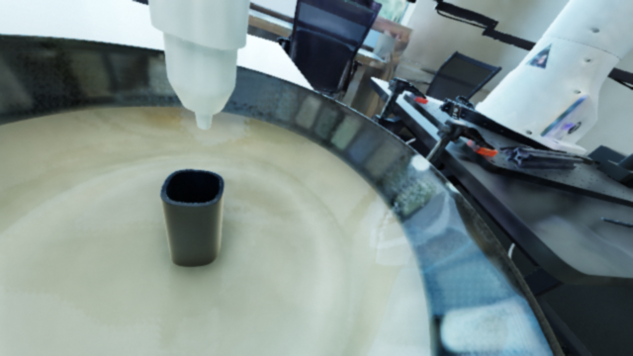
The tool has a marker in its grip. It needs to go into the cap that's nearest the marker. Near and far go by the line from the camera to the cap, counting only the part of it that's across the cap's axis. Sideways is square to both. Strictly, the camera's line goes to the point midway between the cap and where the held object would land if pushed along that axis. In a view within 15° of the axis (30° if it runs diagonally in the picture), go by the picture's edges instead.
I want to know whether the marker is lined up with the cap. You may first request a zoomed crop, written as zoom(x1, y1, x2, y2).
zoom(50, 0, 320, 270)
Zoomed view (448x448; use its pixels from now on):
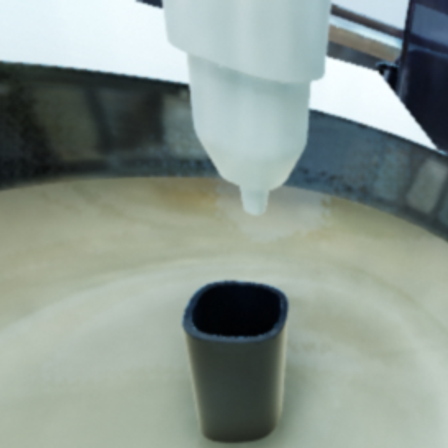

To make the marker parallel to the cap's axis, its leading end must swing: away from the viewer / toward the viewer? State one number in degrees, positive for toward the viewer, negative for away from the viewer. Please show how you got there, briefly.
Leading end at (255,213)
20 mm back along its center line: (253,97)
If it were straight, that would be at (255,97)
The difference has a component of 0.4 px toward the viewer
At about 1.98 px/mm, that's 0.4 / 1.98 = 0.2 mm
Its top leans asin(0.2 / 20) = 1° that way, so its leading end points away from the viewer
So: 1

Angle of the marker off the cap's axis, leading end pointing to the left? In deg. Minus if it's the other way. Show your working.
Leading end at (255,213)
20 mm back along its center line: (253,97)
If it were straight, that would be at (255,97)
The difference has a component of 1.4 px to the left
At about 7.53 px/mm, that's 1.4 / 7.53 = 0.2 mm
Its top leans asin(0.2 / 20) = 1° that way, so its leading end points to the right
So: -1

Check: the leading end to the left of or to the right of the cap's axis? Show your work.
Leading end at (255,213), cap at (239,309)
Gap along the axis ≈ 18.2 mm
Pushed straight in, it lands at (255,288)
Its miss has a component of 16.0 px to the right
Scale that way ≈ 5.5 px/mm
Offset = 16.0 / 5.5 = 2.9 mm
So: right

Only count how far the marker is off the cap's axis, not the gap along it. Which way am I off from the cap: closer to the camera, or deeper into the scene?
Deeper into the scene.

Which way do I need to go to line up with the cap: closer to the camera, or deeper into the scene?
Closer to the camera.

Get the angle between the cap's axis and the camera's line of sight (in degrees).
47°

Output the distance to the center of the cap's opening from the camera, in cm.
8.3 cm

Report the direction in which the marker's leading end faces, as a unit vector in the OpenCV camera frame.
[-0.29, 0.75, 0.60]

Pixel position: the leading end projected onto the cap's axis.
(236,230)
